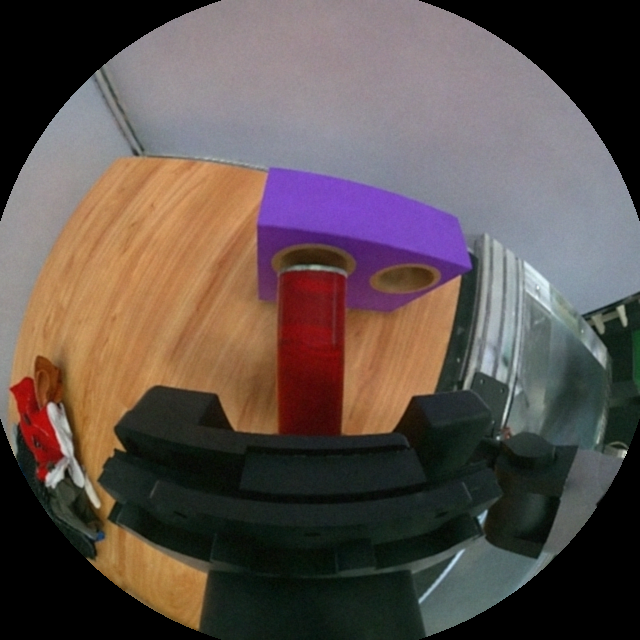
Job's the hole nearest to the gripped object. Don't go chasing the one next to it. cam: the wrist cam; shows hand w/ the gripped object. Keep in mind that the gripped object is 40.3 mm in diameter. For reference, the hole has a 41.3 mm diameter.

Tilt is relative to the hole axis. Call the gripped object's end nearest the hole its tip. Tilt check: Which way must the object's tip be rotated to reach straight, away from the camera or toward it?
The tip must be rotated 13° away from the camera.

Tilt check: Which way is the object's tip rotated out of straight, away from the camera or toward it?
The tip is rotated 13° toward the camera.
